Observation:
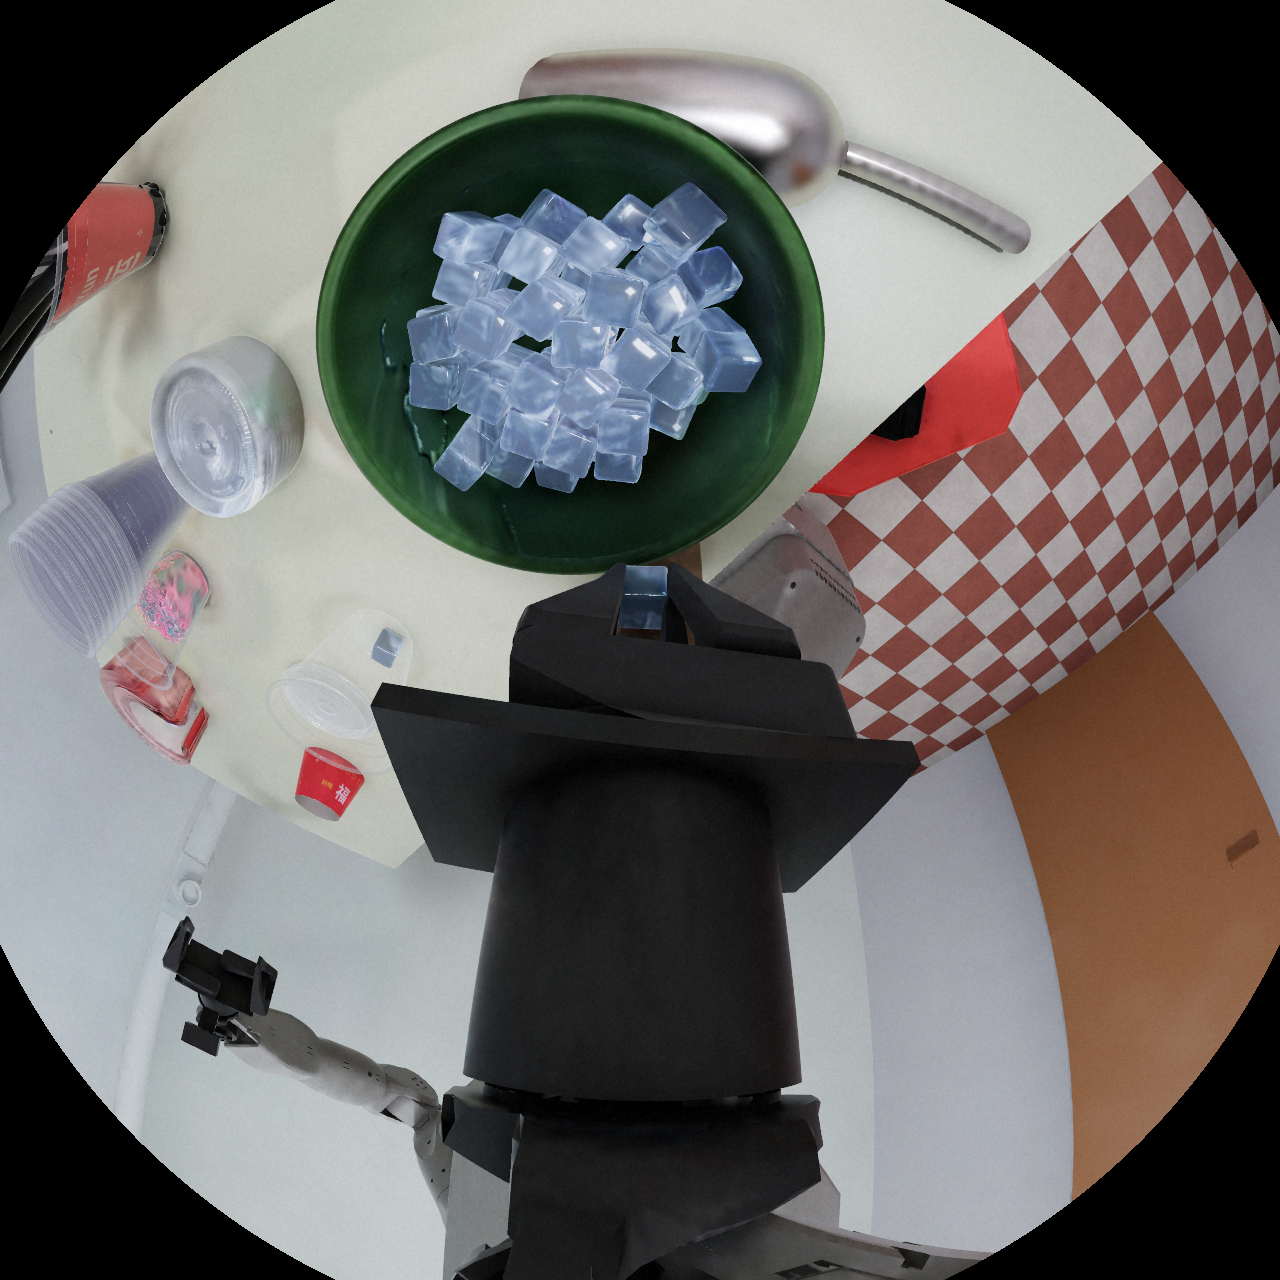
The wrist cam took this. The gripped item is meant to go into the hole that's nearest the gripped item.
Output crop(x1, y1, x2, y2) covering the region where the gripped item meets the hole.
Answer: crop(600, 550, 700, 650)
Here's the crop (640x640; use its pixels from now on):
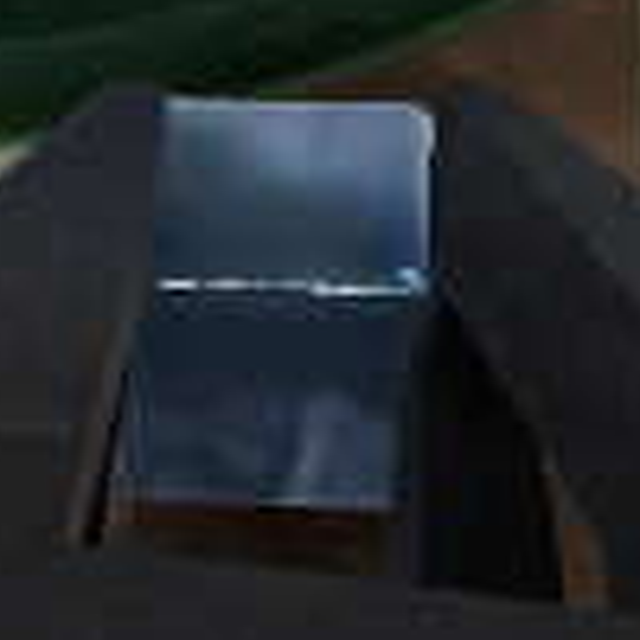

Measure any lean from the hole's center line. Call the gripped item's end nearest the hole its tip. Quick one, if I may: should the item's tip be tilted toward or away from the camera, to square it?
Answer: Toward

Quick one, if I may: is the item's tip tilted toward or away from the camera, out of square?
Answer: Away

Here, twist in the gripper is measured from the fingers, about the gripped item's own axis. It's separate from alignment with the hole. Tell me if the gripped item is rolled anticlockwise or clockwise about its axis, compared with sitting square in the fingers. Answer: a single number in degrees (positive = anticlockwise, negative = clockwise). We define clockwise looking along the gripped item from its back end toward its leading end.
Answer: 0

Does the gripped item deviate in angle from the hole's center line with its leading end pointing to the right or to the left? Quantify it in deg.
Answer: 2 deg right

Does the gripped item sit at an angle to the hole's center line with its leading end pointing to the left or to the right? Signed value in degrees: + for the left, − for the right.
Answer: -2
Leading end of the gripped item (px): [279, 409]
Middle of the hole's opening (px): [278, 432]
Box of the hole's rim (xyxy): [104, 324, 440, 549]
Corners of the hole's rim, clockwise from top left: [132, 324], [440, 342], [436, 549], [104, 529]
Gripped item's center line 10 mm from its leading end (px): [280, 289]
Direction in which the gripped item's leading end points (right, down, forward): [0.00, 0.66, 0.75]
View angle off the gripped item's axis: 45 deg
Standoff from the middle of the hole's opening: 2.0 mm
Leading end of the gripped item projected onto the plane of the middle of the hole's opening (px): [278, 434]
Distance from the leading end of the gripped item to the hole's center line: 0.2 mm
